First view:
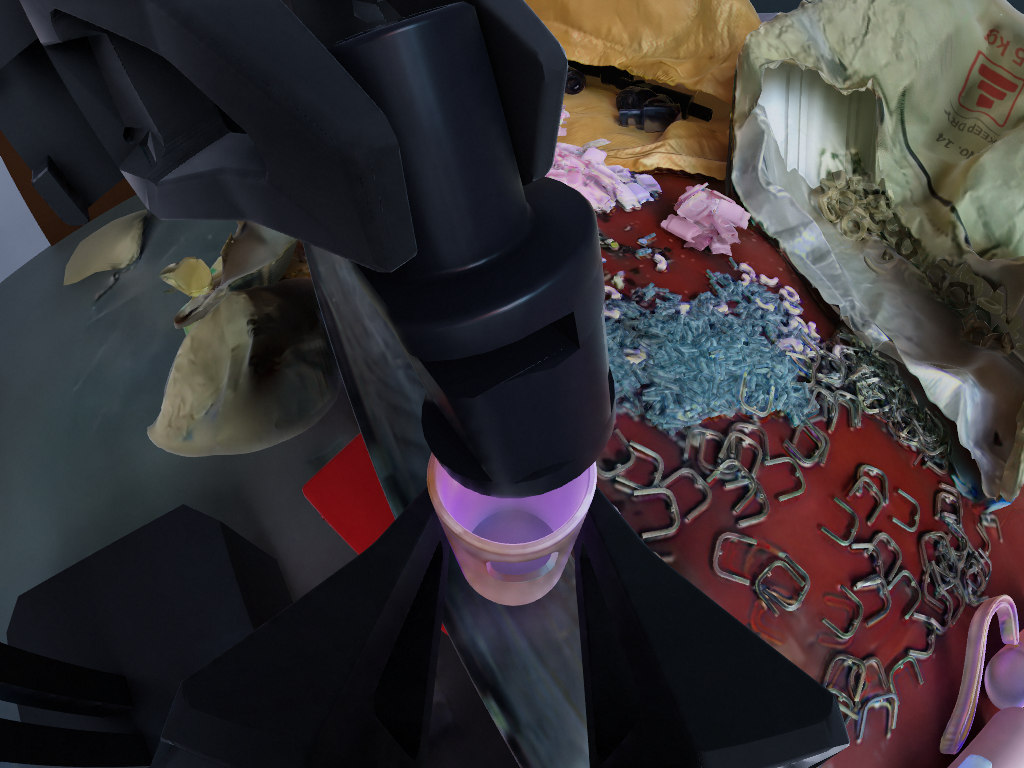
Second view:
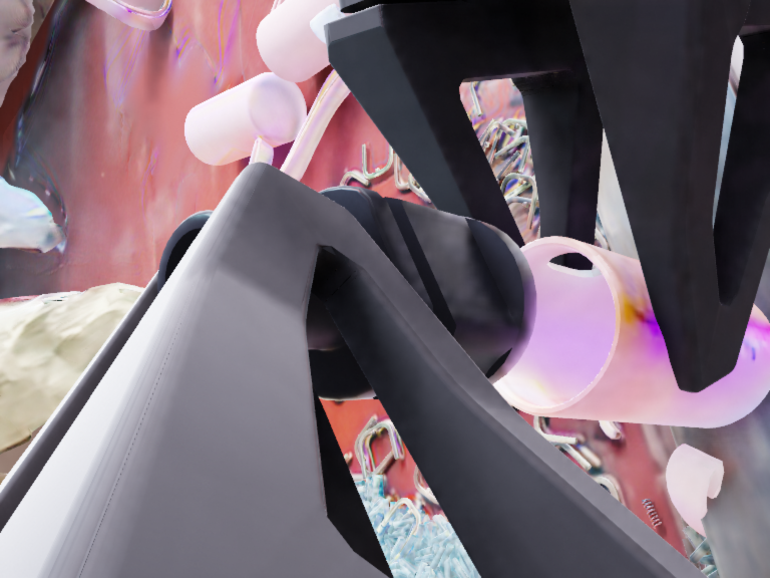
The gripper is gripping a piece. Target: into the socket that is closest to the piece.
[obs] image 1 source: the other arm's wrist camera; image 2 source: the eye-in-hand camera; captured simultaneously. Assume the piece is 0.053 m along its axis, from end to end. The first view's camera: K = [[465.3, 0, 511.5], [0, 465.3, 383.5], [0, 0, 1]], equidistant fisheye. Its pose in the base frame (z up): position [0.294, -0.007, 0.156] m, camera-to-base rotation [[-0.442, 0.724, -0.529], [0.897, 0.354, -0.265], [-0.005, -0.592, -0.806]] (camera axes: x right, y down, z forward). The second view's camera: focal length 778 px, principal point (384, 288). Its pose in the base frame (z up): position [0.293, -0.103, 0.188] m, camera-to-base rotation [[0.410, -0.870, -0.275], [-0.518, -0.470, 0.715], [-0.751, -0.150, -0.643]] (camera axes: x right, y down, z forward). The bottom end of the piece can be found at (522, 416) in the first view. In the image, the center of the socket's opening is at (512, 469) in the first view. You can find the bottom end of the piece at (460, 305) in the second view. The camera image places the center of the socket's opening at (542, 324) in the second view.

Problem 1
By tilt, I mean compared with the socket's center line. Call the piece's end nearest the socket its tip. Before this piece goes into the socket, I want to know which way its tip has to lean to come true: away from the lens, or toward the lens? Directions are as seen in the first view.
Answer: Away from the lens
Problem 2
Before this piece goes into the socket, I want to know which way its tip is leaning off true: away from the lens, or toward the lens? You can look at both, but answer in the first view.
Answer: Toward the lens
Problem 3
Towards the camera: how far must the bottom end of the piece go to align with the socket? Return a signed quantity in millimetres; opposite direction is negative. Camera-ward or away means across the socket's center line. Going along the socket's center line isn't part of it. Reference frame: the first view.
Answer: -0.6
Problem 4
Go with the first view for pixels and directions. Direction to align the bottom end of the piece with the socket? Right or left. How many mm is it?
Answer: left, 1.5 mm
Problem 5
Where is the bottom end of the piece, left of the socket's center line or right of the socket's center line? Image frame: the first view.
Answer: right
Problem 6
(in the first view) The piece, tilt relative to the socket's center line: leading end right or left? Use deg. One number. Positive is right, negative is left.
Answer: +12
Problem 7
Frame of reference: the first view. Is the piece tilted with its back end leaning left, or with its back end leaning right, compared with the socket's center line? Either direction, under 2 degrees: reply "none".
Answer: left
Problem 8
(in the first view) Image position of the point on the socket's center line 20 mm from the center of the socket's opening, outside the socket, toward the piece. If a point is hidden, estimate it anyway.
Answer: (511, 409)
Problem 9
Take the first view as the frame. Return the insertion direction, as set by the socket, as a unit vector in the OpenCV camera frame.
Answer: [0.00, 0.59, 0.81]
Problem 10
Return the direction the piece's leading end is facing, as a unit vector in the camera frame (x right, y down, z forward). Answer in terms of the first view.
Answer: [0.22, 0.63, 0.75]
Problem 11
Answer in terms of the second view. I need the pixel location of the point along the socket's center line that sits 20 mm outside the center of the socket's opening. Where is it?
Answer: (463, 309)
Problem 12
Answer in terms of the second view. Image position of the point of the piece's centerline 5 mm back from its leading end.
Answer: (443, 303)
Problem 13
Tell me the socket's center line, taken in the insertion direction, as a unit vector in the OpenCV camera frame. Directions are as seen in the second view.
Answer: [0.75, 0.15, 0.64]
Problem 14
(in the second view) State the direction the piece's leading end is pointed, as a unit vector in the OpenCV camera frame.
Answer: [0.60, 0.07, 0.79]
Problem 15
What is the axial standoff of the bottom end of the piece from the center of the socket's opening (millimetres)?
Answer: 19.1 mm
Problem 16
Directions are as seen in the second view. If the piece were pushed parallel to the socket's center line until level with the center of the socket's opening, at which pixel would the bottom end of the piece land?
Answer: (536, 320)
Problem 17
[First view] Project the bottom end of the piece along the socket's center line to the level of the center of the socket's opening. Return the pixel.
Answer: (520, 472)
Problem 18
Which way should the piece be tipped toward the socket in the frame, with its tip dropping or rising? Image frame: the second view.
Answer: dropping
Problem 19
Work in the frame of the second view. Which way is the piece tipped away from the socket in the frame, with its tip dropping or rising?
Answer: rising
